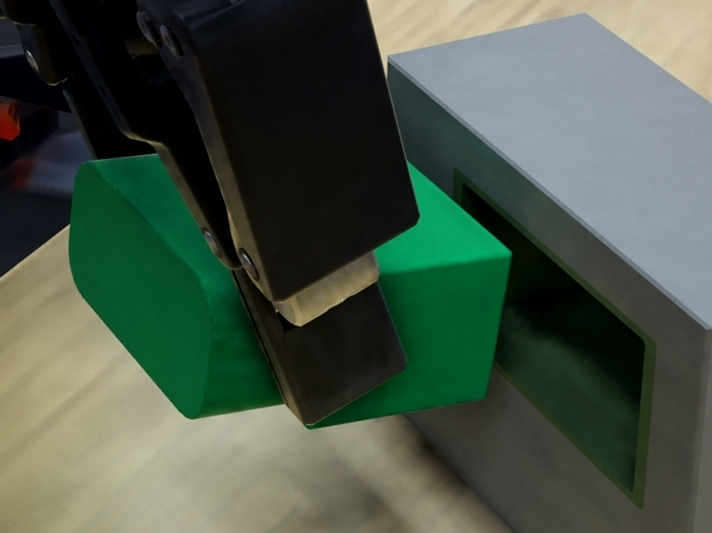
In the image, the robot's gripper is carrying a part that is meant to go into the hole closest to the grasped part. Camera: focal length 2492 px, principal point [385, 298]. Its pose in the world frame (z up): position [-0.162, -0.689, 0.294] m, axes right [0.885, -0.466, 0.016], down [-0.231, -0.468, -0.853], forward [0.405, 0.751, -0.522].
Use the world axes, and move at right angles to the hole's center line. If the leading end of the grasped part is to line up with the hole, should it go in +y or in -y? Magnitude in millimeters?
-y, 33.7 mm
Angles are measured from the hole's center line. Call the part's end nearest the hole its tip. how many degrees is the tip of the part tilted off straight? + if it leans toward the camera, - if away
-6°
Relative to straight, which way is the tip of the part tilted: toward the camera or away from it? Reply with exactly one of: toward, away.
away
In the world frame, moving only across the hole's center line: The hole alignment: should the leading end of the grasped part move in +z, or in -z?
-z
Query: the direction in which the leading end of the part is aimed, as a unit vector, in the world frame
[0.99, 0.03, -0.13]
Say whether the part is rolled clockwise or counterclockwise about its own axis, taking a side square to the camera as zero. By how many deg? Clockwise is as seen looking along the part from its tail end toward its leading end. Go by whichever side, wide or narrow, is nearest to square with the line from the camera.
clockwise, 31 degrees
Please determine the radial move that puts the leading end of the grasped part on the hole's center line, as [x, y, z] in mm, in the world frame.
[0.0, -33.7, -2.3]
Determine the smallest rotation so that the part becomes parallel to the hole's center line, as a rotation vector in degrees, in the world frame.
[0, -8, -1]
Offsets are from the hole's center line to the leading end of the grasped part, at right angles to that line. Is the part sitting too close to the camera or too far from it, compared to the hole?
Too far
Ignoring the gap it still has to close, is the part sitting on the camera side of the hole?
No
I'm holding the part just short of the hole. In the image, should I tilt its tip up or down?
Up
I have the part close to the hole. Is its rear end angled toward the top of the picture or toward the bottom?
Top
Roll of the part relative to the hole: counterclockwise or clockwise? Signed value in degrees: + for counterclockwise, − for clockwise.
-1
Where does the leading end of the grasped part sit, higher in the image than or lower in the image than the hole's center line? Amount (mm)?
higher, 21.3 mm
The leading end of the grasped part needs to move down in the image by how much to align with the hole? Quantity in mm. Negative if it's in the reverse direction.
21.3
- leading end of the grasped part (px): [414, 249]
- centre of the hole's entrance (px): [544, 332]
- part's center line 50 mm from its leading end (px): [177, 281]
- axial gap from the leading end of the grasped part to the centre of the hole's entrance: 9.1 mm
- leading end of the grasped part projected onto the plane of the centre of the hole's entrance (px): [455, 238]
